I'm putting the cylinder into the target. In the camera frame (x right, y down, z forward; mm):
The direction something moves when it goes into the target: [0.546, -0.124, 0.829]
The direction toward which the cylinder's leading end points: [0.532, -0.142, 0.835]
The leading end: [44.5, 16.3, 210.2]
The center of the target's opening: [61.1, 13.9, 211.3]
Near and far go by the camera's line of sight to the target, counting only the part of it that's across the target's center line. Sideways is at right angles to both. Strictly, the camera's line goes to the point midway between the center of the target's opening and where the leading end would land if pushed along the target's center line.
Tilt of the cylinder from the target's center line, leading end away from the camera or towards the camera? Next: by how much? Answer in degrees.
0°
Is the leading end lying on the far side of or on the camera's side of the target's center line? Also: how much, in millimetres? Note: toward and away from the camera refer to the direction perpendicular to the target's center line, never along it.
far side, 12 mm
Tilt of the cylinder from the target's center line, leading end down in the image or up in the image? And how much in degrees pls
up, 1°
